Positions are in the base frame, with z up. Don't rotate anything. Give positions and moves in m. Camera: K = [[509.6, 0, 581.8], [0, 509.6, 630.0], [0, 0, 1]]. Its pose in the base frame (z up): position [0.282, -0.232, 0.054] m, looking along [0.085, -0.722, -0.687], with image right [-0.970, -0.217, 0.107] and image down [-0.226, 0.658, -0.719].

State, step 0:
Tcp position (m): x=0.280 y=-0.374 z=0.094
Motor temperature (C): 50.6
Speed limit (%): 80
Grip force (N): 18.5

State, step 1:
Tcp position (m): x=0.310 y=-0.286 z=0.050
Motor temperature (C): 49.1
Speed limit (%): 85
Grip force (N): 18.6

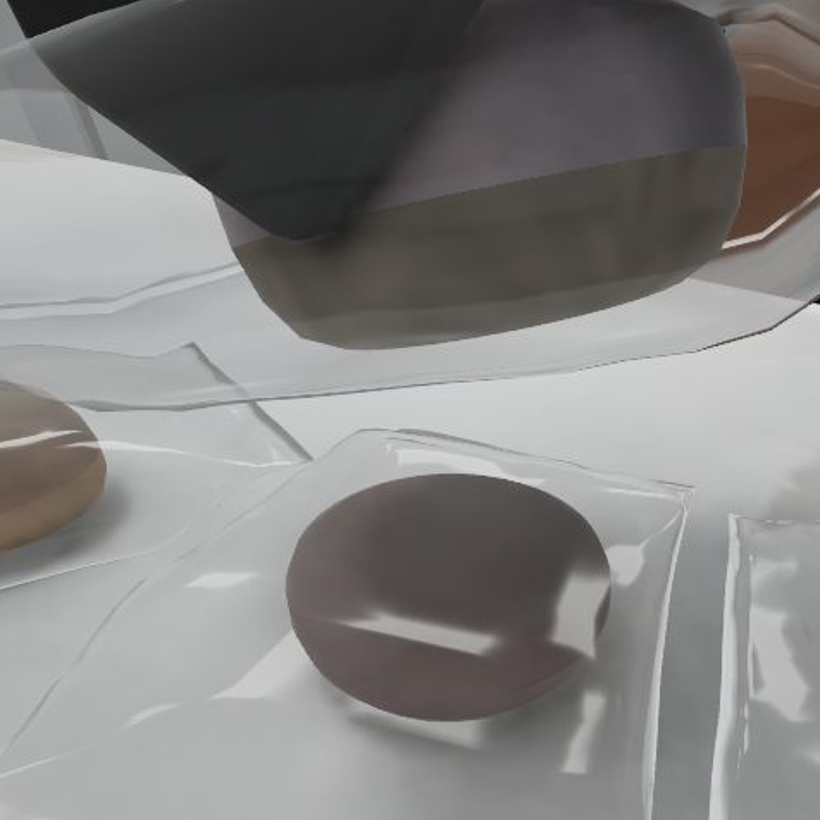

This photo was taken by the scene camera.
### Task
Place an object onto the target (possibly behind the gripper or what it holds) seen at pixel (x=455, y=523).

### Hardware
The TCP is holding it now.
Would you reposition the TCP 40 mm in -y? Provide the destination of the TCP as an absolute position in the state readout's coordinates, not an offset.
x=0.310 y=-0.326 z=0.050
